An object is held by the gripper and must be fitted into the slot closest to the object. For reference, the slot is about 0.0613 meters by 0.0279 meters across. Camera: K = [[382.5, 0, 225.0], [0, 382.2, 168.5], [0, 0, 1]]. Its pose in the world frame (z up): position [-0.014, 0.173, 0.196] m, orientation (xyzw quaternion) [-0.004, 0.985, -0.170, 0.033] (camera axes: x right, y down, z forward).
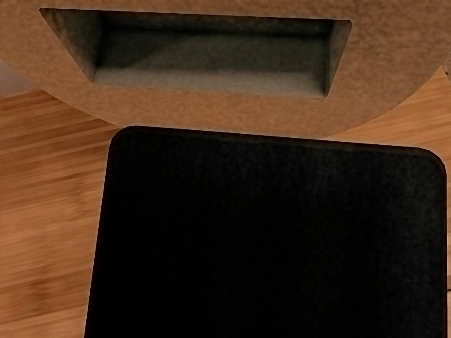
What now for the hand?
Swing the object's back end 10° towards the camera, pivoting on its leading end. Shift the object 17.3 mm left and 1.1 mm towards the camera. Then slide it straight in.
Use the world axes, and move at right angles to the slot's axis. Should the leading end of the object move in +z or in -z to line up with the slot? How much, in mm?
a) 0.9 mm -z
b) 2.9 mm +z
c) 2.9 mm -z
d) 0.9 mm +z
b
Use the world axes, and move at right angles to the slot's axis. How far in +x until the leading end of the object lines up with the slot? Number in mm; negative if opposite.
+17.0
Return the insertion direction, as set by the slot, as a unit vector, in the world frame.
[-0.09, -1.00, 0.00]
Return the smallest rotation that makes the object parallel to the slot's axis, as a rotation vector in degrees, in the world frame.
[10, -1, -1]
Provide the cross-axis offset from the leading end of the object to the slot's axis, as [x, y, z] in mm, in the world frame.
[17.0, -1.5, 2.9]
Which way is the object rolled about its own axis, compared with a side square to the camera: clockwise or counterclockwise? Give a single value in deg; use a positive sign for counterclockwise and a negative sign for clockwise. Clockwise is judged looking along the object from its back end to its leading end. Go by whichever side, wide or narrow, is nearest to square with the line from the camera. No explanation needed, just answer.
-2
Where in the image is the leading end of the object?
(268,147)
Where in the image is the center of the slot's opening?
(198,58)
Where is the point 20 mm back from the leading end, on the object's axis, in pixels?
(262,244)
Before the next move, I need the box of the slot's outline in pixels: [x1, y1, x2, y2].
[36, 7, 354, 98]
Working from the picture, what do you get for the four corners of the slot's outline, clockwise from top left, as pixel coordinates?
(36,7), (354,20), (326,98), (91,84)
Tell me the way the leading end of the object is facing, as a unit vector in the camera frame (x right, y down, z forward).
[0.08, -0.98, 0.16]
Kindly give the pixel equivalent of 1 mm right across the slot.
4.5
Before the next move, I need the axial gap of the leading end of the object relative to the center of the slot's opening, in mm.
19.1
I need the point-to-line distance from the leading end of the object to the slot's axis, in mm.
17.3
